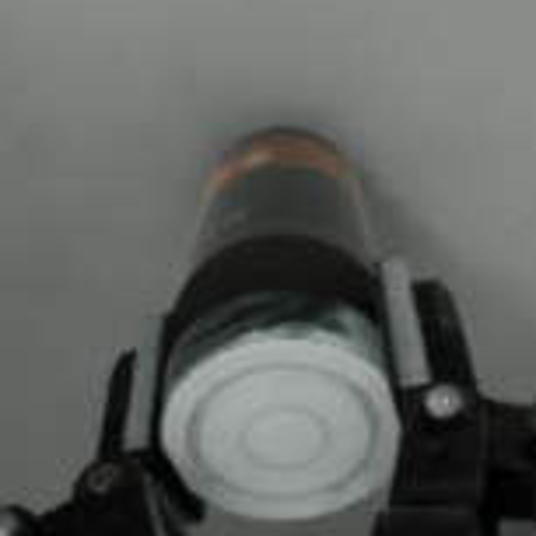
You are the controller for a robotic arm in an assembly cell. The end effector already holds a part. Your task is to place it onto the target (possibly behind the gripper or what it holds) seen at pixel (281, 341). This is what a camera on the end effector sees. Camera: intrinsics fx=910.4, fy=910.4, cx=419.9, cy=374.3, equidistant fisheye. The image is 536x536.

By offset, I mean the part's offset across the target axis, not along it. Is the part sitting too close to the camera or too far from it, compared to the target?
Too far
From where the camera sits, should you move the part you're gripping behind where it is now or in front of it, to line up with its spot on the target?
In front
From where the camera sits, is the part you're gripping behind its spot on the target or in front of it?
Behind
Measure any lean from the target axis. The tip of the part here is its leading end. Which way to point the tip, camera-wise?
Away from the camera.
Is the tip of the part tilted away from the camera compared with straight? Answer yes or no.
no
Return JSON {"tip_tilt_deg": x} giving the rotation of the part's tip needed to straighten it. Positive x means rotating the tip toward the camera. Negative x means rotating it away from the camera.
{"tip_tilt_deg": -13}
